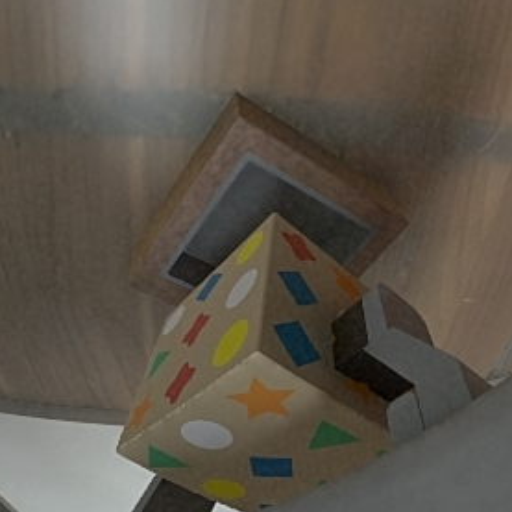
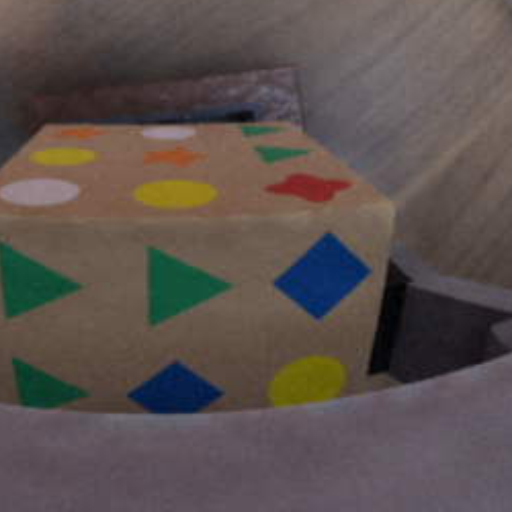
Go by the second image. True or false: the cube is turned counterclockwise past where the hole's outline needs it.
False

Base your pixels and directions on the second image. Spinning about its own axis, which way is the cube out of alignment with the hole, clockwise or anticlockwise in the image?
It's out clockwise.

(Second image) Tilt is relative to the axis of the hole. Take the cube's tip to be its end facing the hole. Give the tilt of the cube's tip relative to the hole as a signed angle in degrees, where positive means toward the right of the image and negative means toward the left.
-2°

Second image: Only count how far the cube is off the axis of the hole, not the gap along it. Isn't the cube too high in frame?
Yes

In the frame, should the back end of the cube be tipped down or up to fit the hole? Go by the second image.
up
